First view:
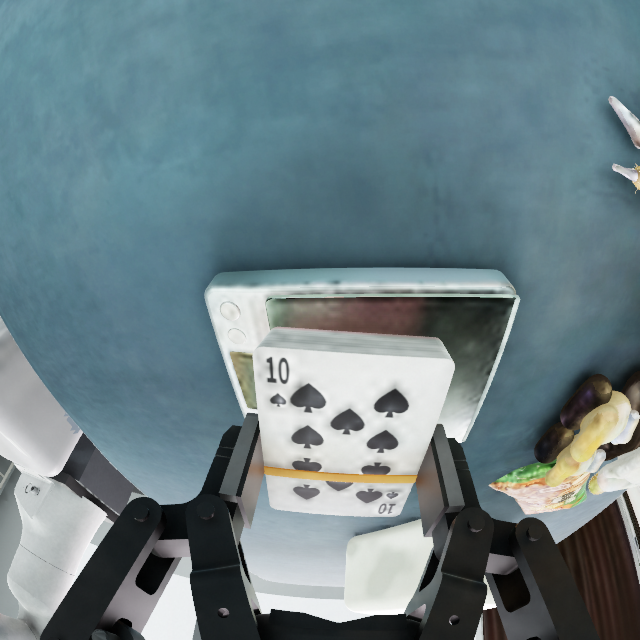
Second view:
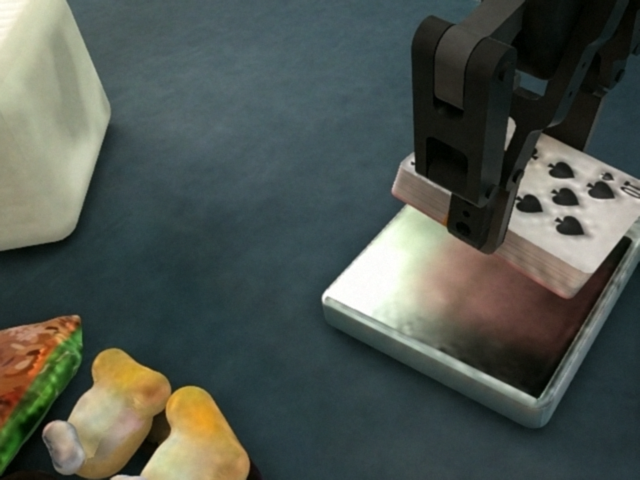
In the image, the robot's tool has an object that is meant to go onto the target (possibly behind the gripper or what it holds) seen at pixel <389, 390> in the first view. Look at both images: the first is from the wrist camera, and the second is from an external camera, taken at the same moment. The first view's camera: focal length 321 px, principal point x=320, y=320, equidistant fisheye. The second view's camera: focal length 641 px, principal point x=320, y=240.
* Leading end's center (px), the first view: x=346, y=428
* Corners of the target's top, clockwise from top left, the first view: x=263, y=299, x=520, y=298, x=464, y=442, x=293, y=445
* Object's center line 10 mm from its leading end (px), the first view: x=346, y=447
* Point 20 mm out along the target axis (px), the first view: x=392, y=426
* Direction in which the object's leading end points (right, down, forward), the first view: [0.08, -0.44, 0.89]
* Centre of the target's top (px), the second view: x=478, y=268
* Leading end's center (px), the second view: x=510, y=204
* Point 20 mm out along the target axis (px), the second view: x=479, y=234
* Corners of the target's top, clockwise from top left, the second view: x=438, y=173, x=633, y=238, x=535, y=404, x=322, y=297
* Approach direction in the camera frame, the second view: [0.14, 0.72, 0.68]
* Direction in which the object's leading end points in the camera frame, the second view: [0.01, 0.65, 0.76]
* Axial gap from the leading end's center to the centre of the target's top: 23.9 mm
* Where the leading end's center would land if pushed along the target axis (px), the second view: x=507, y=245
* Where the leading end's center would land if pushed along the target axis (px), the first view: x=347, y=383
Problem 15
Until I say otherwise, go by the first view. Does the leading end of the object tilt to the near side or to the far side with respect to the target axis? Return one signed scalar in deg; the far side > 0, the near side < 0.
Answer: 9
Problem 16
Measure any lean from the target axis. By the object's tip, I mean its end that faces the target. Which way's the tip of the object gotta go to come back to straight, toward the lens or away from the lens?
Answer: Toward
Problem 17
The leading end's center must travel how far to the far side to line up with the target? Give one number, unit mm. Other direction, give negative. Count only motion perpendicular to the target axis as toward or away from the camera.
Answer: 5.7
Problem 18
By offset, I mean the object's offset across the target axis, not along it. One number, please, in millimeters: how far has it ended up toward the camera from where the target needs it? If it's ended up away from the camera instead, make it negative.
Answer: +5.7 mm
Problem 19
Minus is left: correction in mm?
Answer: 18.6 mm
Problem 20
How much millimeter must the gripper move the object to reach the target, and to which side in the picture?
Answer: 18.6 mm to the right
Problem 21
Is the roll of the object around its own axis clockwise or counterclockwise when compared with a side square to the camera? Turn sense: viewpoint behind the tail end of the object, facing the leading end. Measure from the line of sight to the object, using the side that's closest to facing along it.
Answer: Clockwise
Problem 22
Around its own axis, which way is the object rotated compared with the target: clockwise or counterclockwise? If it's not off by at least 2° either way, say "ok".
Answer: Clockwise
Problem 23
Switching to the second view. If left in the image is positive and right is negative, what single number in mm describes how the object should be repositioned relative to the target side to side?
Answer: +11.8 mm
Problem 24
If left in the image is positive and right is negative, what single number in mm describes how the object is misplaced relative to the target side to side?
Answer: -11.8 mm
